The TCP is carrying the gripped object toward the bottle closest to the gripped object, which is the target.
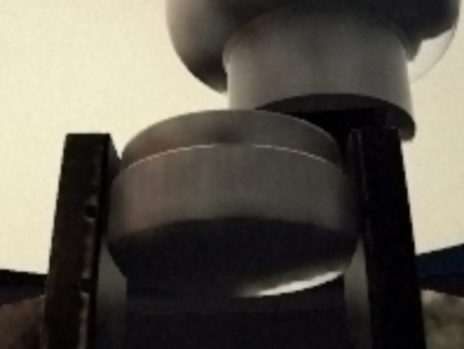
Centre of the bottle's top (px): (322, 139)
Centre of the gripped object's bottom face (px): (231, 166)
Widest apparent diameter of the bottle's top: 189 px
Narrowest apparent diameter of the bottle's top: 82 px
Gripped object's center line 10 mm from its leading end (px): (231, 223)
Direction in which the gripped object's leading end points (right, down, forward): [-0.03, -0.82, 0.57]
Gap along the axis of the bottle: 4.8 mm
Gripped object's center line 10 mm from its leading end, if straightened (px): (230, 224)
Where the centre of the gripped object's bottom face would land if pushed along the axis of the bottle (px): (231, 140)
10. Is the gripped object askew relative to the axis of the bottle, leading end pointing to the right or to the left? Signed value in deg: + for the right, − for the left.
-1
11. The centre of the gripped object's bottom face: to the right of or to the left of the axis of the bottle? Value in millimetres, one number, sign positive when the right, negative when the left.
-15.2
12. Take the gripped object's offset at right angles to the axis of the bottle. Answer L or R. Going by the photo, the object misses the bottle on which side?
L
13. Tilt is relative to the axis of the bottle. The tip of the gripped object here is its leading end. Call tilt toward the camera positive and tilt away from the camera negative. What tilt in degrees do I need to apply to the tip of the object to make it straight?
+3°
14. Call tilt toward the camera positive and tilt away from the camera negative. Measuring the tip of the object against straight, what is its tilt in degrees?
-3°
